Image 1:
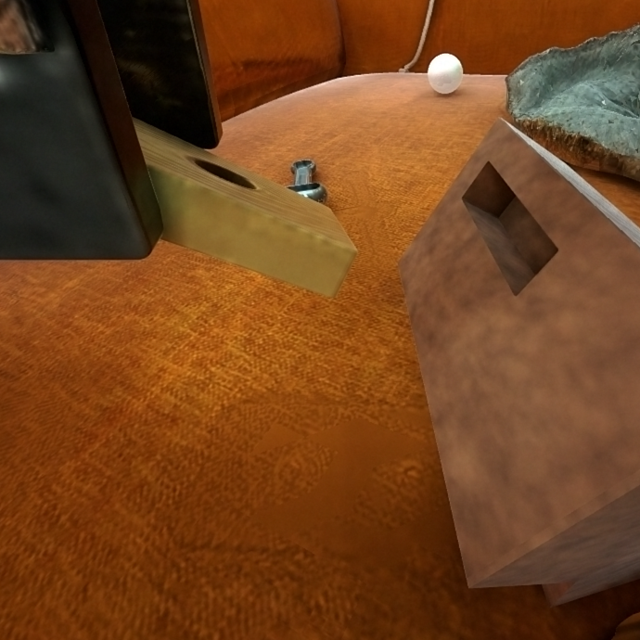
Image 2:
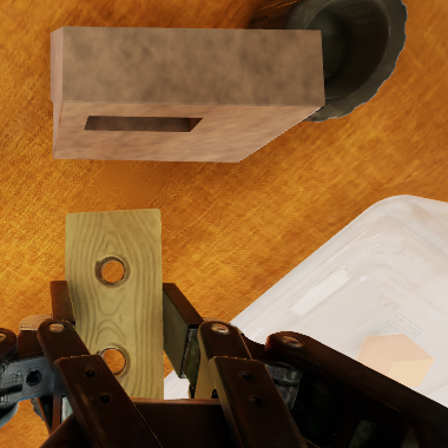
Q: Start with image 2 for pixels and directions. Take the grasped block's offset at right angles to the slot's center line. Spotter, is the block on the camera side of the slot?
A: No
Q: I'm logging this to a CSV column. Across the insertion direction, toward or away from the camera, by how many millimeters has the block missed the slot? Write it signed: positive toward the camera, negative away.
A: -23.8
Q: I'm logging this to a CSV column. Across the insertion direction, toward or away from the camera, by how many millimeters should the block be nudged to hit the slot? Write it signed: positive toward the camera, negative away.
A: 23.8
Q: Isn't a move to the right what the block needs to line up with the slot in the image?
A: Yes
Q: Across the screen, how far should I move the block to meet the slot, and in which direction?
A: 11.1 mm to the right
